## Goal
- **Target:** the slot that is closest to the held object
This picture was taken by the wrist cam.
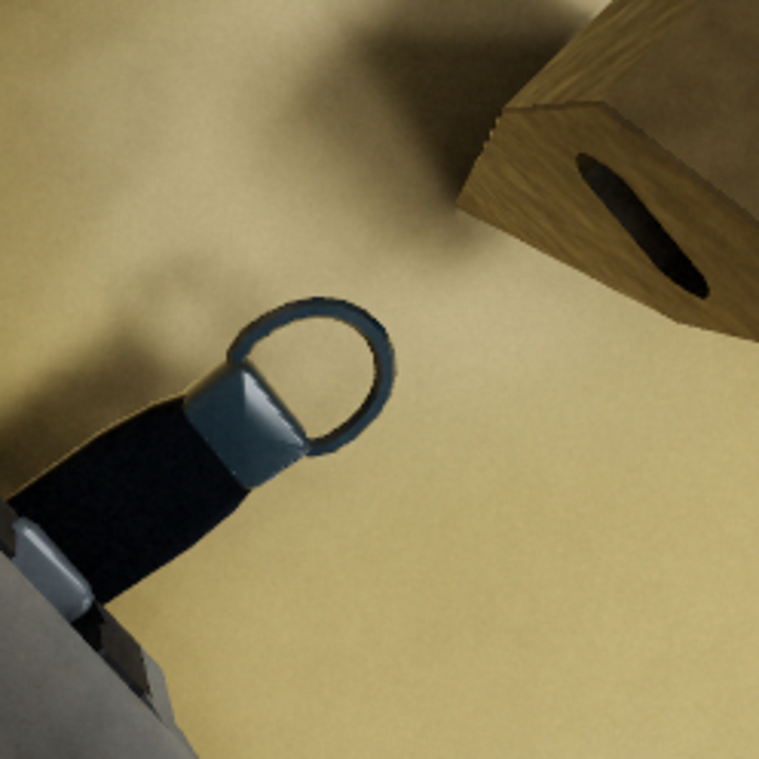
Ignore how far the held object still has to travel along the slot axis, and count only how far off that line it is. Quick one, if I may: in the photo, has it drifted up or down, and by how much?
Up, 12.5 mm
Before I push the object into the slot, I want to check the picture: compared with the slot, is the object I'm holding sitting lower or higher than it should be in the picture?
higher
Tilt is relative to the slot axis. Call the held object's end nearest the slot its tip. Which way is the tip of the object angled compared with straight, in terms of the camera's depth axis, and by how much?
Toward the camera, 8°
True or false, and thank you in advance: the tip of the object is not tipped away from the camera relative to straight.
True
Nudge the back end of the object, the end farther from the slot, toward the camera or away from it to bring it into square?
Toward the camera
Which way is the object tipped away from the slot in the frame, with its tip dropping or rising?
dropping
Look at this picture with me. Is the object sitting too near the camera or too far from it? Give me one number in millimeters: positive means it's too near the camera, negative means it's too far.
-11.0 mm
